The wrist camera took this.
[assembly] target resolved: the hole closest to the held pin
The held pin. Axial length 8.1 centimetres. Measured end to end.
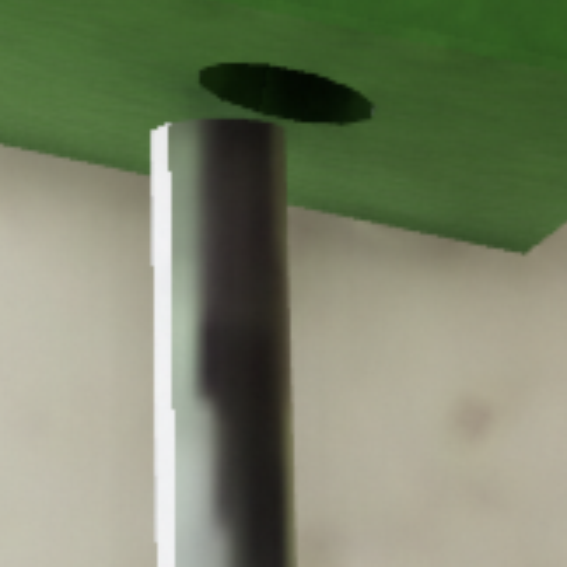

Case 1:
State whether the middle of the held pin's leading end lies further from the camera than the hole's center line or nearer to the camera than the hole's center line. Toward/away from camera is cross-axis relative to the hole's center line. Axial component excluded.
Further
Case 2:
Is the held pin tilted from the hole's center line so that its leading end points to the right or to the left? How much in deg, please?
Left, 13.2°
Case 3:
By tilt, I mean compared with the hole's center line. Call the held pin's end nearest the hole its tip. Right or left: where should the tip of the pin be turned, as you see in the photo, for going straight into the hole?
right
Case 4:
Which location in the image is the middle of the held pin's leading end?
[218, 133]
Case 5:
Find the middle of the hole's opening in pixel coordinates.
[285, 94]
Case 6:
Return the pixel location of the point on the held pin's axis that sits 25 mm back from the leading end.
[225, 509]
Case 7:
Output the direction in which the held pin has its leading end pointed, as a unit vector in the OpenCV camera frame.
[-0.02, -0.99, 0.17]
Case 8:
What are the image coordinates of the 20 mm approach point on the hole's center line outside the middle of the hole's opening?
[221, 398]
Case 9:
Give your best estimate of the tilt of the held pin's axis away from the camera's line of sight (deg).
77.0°
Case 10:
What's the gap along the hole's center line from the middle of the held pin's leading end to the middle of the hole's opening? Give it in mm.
2.3 mm
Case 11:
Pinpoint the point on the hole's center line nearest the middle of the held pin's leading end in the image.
[278, 128]
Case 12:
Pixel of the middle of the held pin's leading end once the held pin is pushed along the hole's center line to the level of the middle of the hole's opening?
[225, 101]
